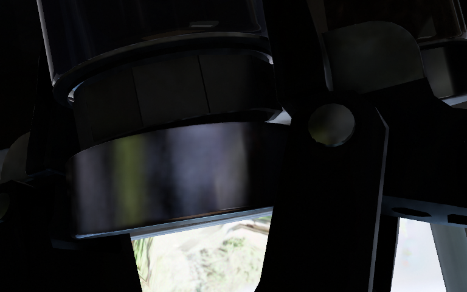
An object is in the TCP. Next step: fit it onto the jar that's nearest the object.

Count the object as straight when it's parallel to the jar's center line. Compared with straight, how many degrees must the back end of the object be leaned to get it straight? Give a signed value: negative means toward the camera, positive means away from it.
+6.2°
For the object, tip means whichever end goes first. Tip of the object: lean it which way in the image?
Left
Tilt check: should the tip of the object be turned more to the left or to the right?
left
